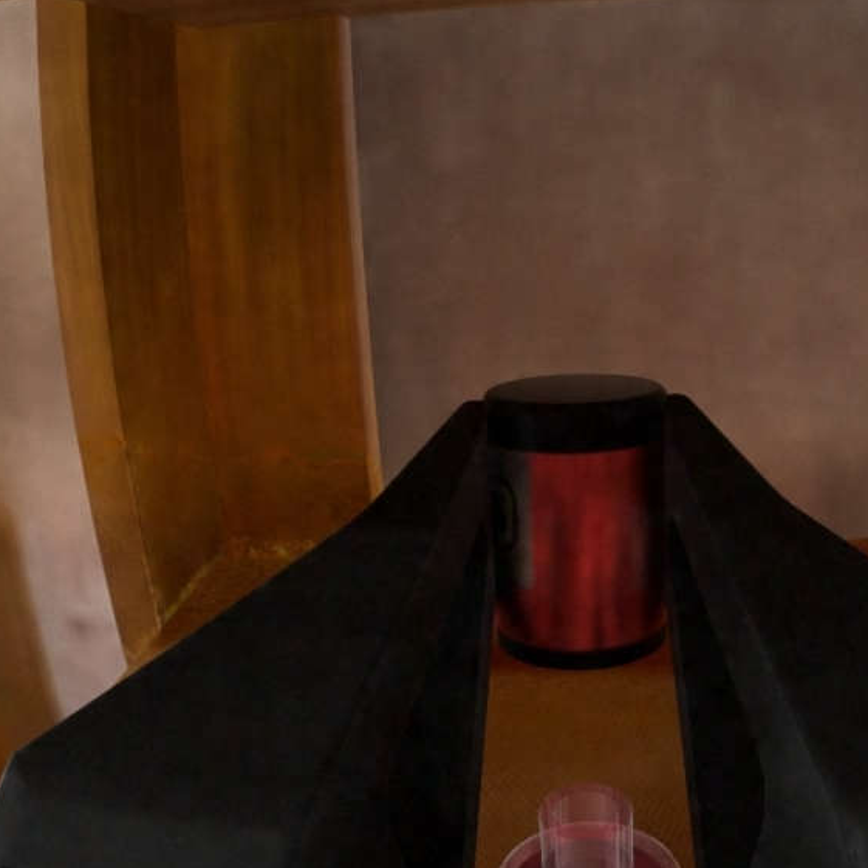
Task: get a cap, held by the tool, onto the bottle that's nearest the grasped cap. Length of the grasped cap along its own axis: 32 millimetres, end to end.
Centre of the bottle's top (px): (585, 810)
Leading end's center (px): (581, 632)
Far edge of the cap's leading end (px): (580, 600)
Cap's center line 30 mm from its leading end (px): (575, 402)
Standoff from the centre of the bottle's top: 30 mm
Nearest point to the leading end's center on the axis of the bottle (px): (577, 631)
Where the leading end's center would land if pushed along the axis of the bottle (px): (589, 811)
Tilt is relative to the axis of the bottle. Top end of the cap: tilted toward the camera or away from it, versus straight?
Away
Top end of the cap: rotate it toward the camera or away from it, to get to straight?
Toward
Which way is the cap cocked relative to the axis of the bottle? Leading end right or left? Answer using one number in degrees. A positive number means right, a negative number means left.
-1
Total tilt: 5°
